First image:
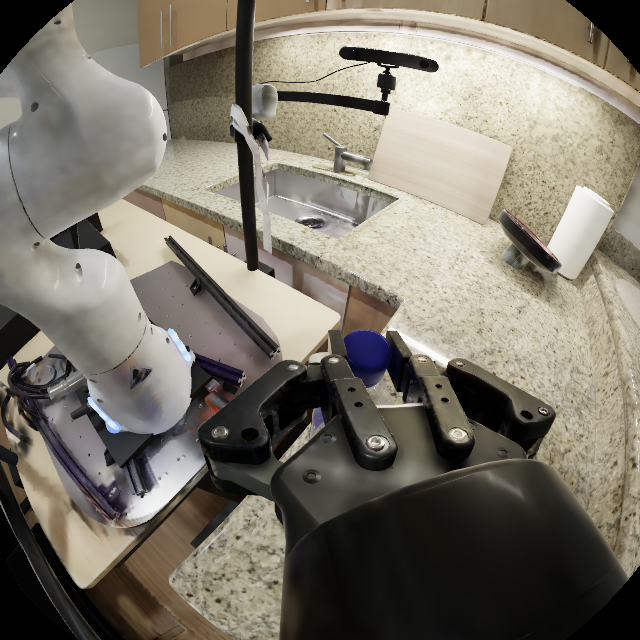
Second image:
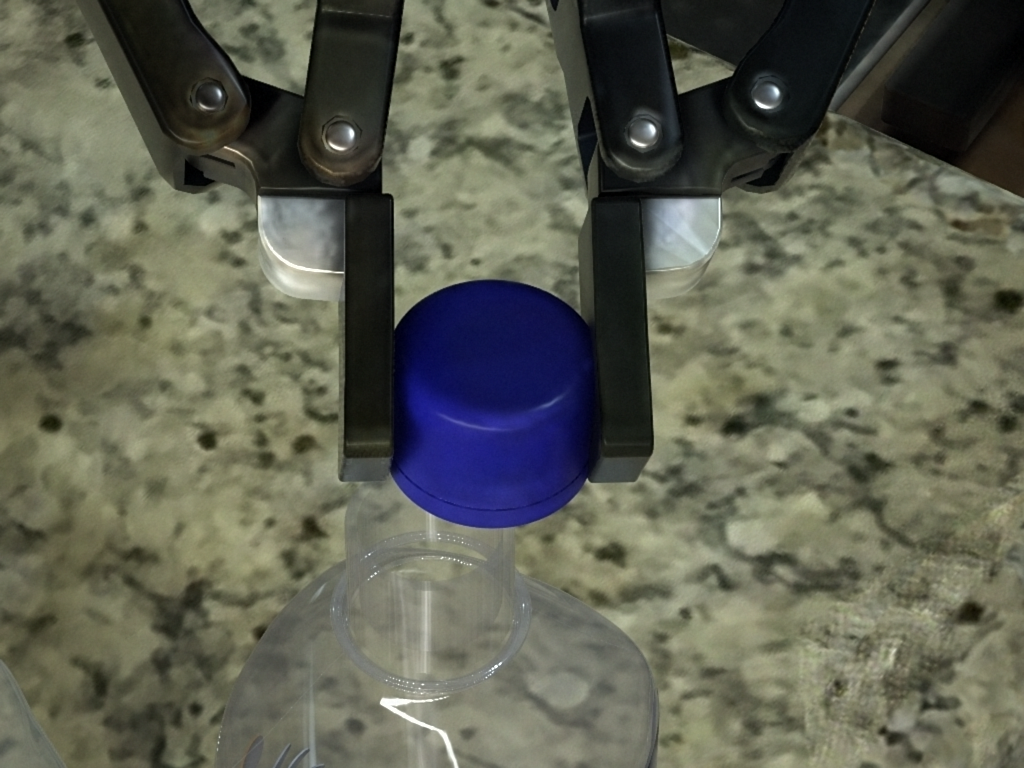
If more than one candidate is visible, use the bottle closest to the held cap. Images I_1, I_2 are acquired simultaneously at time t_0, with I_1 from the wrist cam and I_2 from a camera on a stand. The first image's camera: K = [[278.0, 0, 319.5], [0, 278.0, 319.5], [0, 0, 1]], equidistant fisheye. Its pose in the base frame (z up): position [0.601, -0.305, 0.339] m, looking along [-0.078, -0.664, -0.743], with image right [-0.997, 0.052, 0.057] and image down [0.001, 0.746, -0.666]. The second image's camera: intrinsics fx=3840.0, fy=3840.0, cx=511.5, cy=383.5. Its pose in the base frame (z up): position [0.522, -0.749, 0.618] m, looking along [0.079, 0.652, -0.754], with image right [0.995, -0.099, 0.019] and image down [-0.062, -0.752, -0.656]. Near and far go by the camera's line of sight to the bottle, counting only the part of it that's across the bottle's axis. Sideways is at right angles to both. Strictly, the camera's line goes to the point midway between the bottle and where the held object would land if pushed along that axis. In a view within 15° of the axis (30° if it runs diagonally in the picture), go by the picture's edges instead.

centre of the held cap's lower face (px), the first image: (361, 367)
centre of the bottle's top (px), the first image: (369, 381)
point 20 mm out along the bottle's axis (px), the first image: (375, 365)
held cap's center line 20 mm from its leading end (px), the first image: (366, 349)
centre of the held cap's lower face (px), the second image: (488, 451)
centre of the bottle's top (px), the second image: (430, 523)
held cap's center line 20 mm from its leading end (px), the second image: (494, 356)
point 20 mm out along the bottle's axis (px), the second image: (430, 435)
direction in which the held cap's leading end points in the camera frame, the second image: [-0.04, 0.68, 0.73]
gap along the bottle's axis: 16.7 mm
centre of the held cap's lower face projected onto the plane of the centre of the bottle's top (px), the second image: (487, 524)
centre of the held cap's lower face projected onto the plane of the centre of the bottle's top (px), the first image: (356, 380)

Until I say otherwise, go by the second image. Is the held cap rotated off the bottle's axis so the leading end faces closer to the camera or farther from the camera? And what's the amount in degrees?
closer, 2°

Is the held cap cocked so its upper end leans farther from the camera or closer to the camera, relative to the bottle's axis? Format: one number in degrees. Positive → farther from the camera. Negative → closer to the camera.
+2

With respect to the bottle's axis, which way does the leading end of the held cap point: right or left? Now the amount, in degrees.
left, 1°

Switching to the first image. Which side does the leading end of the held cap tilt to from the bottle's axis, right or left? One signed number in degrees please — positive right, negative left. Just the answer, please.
0

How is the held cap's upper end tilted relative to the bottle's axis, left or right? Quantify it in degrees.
0°
